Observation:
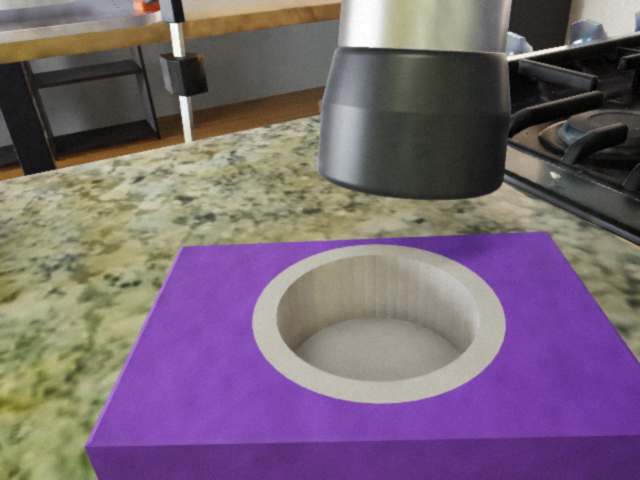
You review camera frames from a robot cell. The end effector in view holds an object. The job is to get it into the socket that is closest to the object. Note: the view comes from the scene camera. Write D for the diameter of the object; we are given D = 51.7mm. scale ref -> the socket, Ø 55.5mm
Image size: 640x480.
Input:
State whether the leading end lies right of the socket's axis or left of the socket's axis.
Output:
Right
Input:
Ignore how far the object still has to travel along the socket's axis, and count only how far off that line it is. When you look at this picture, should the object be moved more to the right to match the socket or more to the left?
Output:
left
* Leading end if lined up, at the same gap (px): (374, 214)
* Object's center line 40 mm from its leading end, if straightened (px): (410, 28)
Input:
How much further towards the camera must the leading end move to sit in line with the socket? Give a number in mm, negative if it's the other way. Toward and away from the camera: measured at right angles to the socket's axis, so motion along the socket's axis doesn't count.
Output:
22.6
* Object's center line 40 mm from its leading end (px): (421, 26)
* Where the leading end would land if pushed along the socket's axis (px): (405, 264)
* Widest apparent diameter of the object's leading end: 185 px
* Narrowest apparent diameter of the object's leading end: 41 px
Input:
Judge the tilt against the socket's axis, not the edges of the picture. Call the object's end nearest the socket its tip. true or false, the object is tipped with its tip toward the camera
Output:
true
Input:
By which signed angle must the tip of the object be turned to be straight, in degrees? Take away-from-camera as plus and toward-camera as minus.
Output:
+11.1°
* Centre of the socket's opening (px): (375, 308)
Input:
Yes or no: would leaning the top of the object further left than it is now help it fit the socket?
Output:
yes
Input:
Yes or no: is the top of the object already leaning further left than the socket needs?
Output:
no
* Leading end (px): (407, 177)
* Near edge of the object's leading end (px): (411, 201)
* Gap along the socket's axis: 29.5 mm
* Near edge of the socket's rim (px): (372, 381)
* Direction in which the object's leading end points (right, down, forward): [-0.04, 0.94, 0.34]
